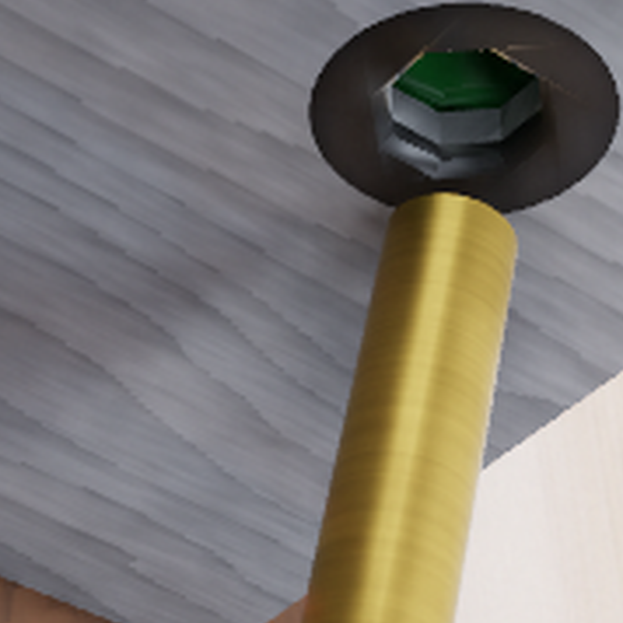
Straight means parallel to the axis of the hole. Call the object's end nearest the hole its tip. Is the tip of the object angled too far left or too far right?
Too far right

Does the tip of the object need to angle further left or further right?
Further left

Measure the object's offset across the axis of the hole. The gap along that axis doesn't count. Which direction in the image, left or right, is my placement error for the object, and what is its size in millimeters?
Left, 0.7 mm

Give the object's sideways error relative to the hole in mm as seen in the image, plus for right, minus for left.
-0.7 mm

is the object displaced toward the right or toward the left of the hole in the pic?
toward the left

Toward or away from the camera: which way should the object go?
Toward the camera

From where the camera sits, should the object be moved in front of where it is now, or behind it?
in front
